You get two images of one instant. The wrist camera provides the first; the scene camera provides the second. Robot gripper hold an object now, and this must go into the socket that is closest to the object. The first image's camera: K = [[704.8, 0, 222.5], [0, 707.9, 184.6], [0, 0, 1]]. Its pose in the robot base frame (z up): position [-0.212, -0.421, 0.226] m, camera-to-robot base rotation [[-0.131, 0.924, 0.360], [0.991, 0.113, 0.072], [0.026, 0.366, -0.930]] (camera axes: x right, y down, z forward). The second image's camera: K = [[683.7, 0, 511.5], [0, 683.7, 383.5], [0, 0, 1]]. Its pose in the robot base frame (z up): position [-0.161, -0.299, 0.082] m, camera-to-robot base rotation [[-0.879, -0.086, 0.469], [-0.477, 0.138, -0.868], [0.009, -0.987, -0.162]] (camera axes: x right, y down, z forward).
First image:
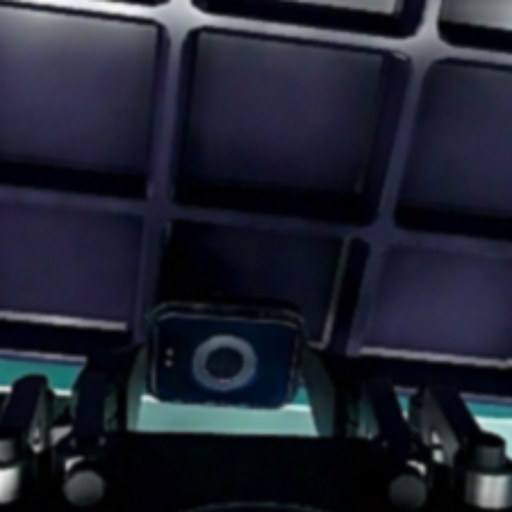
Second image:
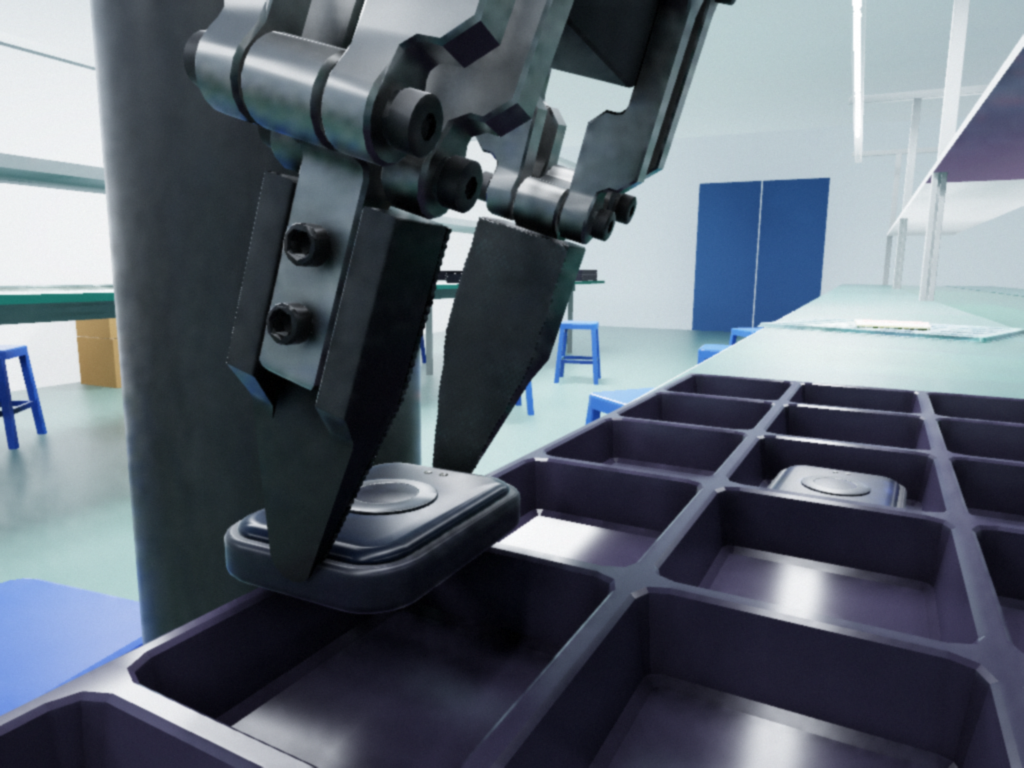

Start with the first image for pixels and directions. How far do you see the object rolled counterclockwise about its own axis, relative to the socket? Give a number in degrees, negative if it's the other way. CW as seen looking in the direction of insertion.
1.6

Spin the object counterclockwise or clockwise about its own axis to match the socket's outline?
Clockwise

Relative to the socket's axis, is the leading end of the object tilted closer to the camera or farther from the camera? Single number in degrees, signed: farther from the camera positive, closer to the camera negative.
-0.1

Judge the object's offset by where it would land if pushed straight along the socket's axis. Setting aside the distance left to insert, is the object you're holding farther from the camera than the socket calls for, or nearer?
Farther

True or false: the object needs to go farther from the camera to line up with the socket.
False

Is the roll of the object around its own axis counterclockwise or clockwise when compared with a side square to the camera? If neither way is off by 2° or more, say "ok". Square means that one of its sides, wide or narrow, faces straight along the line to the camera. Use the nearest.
Clockwise
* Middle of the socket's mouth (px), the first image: (257,305)
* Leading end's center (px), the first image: (223,343)
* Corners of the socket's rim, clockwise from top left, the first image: (164,216), (374,240), (340,384), (147,366)
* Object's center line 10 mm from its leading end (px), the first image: (224,362)
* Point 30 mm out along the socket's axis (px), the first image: (264,358)
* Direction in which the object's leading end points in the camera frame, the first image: [-0.02, -0.37, 0.93]
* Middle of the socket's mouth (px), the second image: (402,617)
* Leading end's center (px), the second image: (386,545)
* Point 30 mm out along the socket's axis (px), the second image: (399,450)
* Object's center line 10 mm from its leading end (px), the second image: (385,495)
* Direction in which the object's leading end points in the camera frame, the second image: [-0.01, 0.99, 0.16]
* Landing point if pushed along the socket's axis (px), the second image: (387,581)
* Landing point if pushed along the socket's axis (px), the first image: (223,331)
